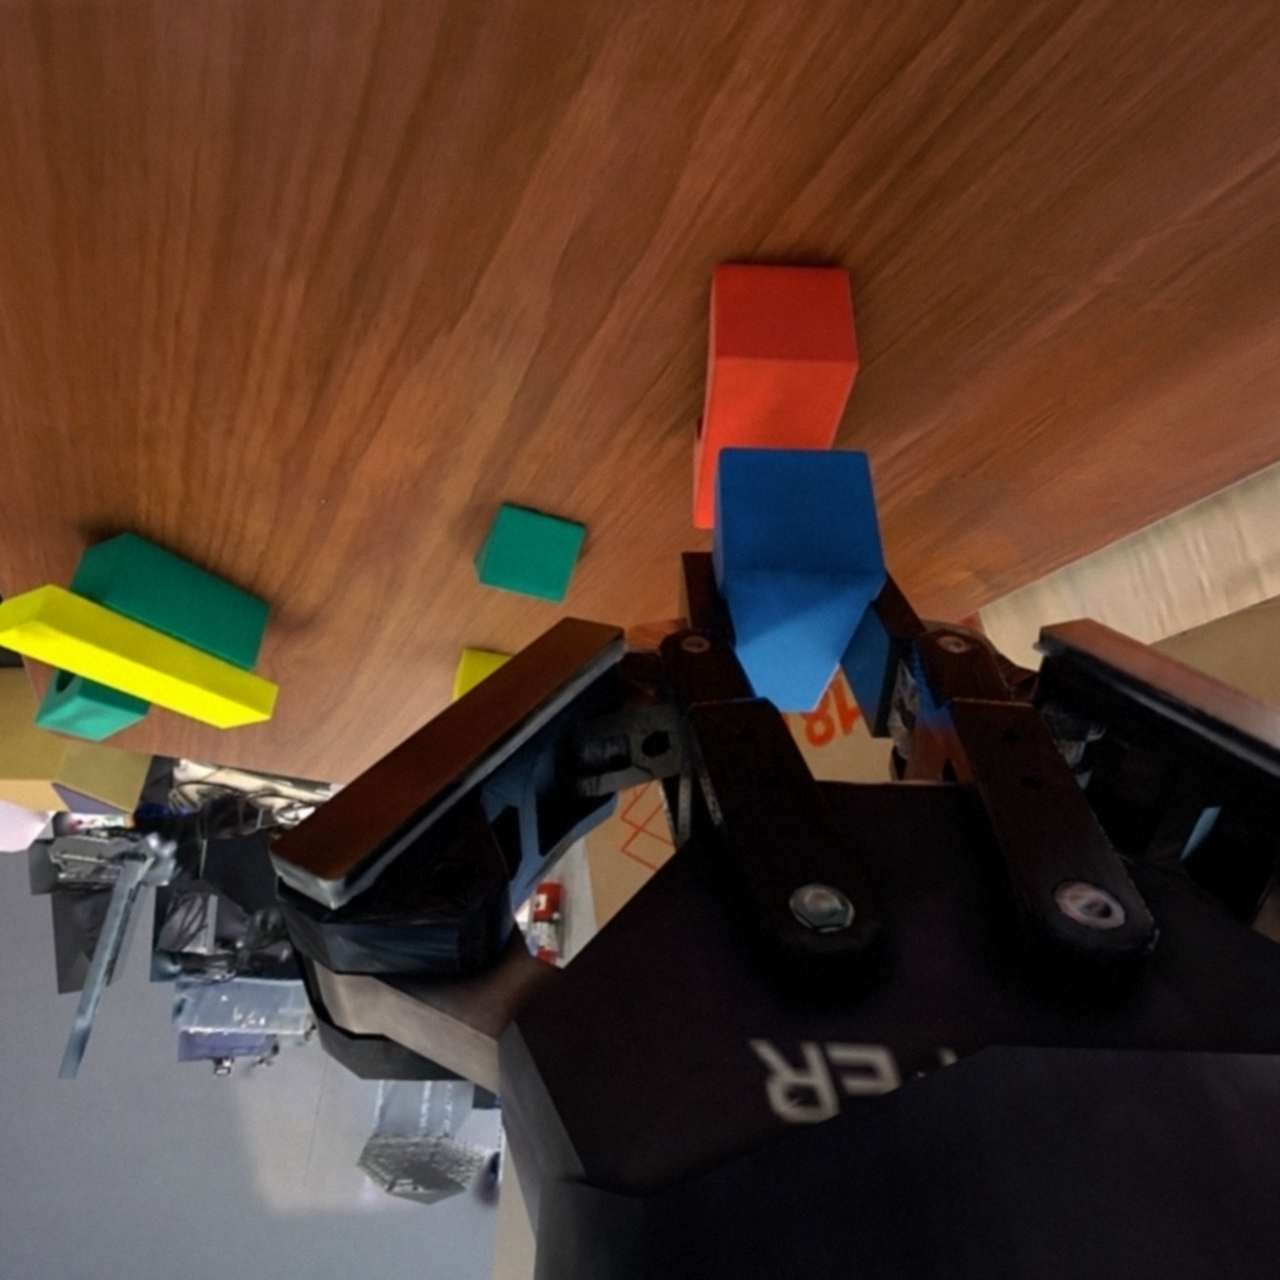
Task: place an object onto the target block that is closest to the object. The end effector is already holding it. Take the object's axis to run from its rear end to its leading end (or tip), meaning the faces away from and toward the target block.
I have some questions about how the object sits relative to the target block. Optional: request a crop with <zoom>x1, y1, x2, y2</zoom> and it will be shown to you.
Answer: <zoom>530, 260, 980, 710</zoom>
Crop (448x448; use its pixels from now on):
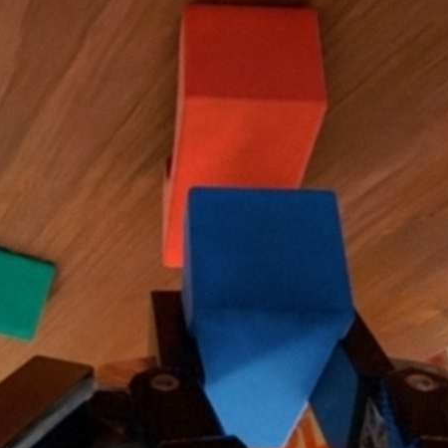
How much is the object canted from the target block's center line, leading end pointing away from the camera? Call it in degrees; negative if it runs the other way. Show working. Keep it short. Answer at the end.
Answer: If it were straight, the object would be seen about 56° from end-on
It's seen about 55° from end-on
Its rear end leans 56 - 55 = 1° closer to the camera, so its leading end points farther from the camera
=> 1
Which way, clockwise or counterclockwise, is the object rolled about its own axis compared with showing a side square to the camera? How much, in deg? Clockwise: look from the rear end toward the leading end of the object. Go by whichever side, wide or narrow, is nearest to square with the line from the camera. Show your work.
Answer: Across its leading end, its midline runs from (173, 275) to (300, 278)
Square to the camera, that would run from (173, 282) to (302, 270)
So it's rolled about 12° clockwise
=> 12 degrees clockwise
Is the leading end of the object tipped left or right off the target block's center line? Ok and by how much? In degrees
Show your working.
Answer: Leading end at (236, 276)
20 mm back along its center line: (242, 354)
If it were straight, that would be at (240, 355)
The difference has a component of 2.4 px right
At about 4.76 px/mm, that's 2.4 / 4.76 = 0.5 mm
Its rear end leans asin(0.5 / 20) = 1° that way, so its leading end points left
=> 1 degree left
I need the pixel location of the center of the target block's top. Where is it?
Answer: (233, 198)
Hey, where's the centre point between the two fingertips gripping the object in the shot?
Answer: (240, 332)
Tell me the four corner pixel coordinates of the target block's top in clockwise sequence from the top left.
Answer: (184, 98), (330, 104), (271, 272), (161, 268)
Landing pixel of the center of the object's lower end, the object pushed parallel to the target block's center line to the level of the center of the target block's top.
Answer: (233, 197)
